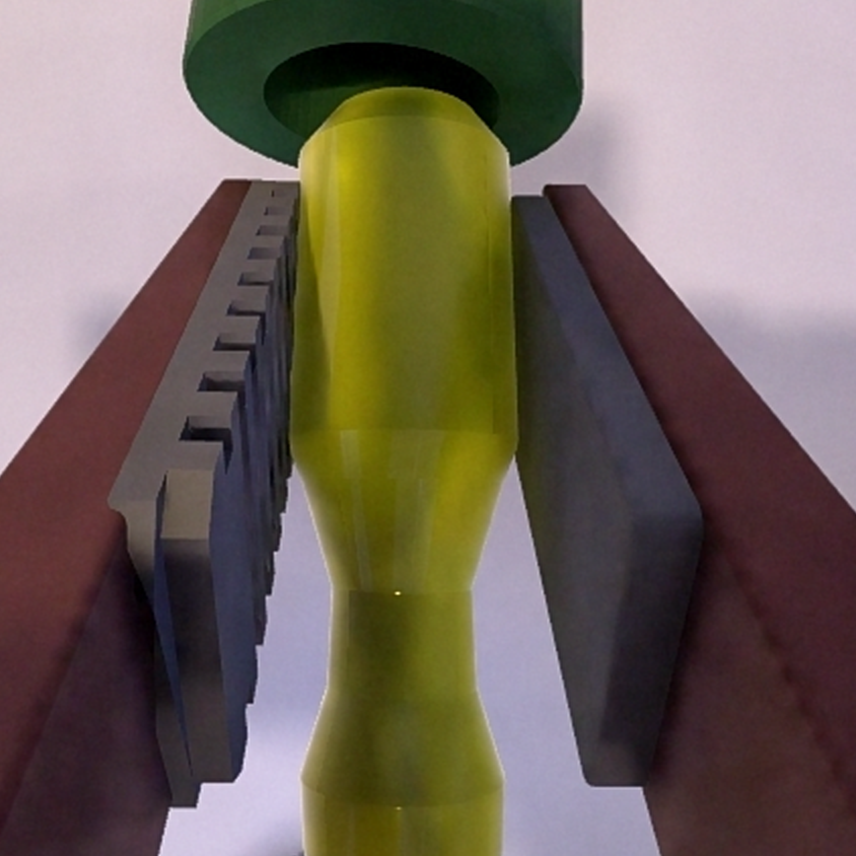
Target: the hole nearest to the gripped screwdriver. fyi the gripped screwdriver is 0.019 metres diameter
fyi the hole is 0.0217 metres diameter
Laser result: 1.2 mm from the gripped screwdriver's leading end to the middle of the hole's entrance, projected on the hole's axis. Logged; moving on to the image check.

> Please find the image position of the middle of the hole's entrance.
(382, 107)
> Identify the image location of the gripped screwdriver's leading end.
(403, 121)
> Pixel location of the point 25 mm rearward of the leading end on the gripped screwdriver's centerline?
(404, 393)
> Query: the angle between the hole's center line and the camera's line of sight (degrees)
62
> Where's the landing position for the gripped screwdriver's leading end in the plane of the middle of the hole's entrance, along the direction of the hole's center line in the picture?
(404, 109)
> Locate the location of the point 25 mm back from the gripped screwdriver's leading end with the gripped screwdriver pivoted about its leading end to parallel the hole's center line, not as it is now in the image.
(386, 393)
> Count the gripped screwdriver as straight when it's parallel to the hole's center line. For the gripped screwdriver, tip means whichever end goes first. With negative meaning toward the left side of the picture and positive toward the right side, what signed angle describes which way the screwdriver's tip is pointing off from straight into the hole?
-3°
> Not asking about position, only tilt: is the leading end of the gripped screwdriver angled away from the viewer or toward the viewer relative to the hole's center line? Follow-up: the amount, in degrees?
1° away
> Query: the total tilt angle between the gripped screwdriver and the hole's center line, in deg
4
